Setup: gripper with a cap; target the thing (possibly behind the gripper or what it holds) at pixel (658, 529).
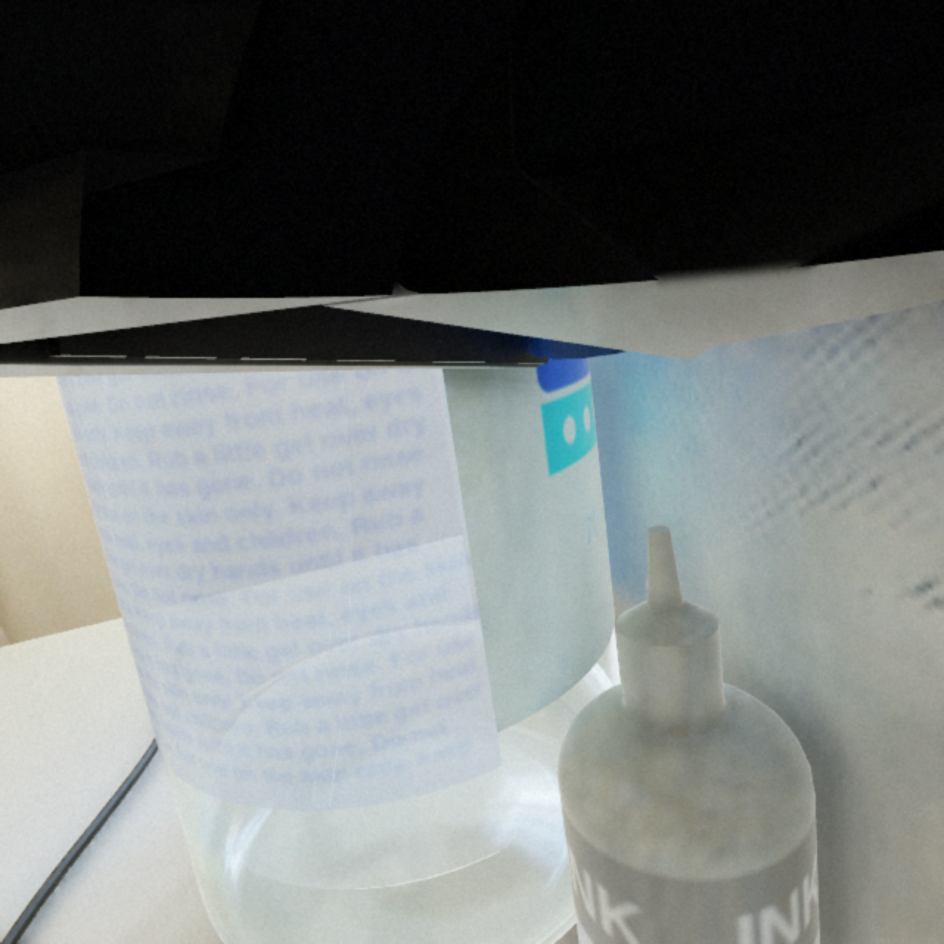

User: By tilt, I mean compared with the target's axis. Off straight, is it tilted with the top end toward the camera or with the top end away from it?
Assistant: Top toward

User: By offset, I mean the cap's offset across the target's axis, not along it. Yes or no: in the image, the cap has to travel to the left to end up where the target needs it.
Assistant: No

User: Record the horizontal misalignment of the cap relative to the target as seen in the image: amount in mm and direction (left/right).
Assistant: 5.2 mm left

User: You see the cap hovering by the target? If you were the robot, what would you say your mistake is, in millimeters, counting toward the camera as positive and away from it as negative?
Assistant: -1.2 mm

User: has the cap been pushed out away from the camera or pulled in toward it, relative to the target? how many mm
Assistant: pushed out away from the camera, 1.2 mm

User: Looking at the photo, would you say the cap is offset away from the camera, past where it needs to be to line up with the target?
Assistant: Yes
